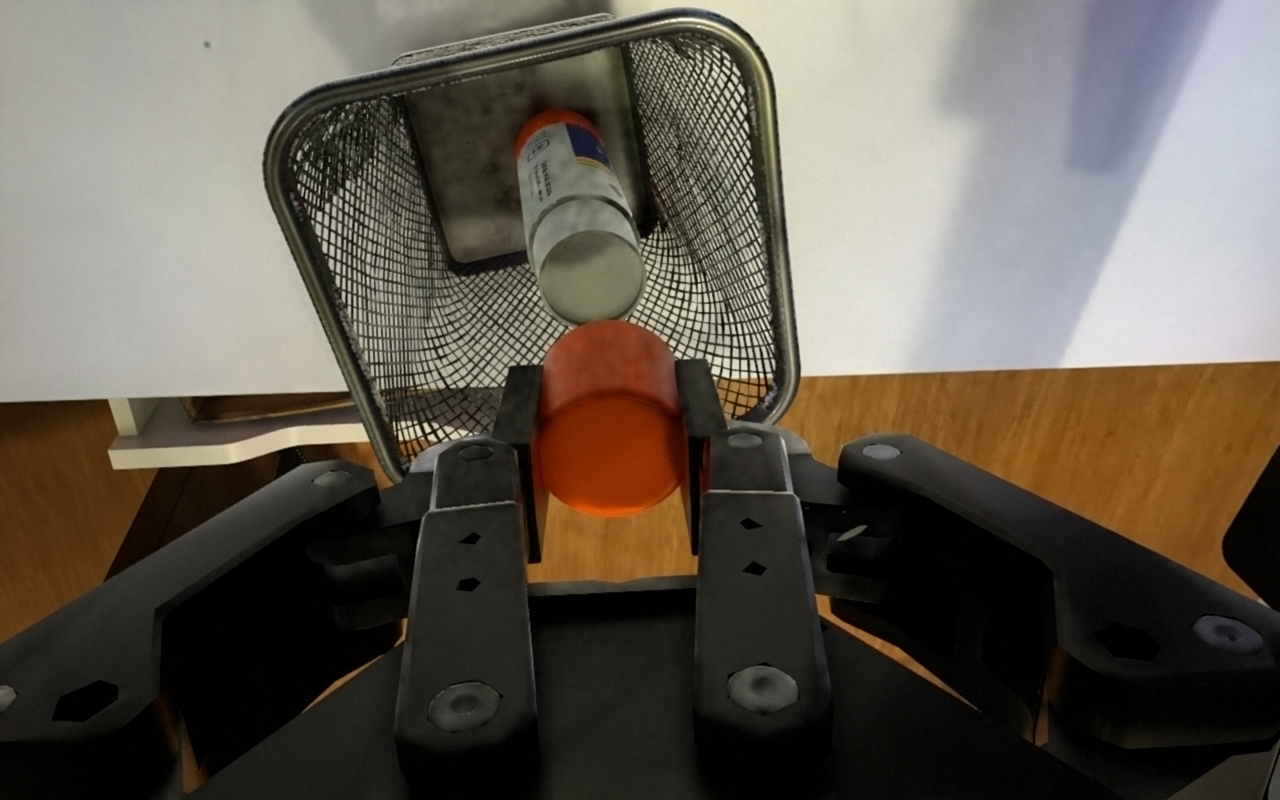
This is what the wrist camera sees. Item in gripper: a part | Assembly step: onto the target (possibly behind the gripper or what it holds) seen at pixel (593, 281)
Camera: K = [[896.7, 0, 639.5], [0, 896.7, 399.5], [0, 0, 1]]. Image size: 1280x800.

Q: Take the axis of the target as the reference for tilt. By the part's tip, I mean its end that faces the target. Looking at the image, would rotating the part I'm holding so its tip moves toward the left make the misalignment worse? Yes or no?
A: No
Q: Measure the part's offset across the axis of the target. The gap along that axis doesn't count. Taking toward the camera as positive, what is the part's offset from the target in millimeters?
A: -7.6 mm
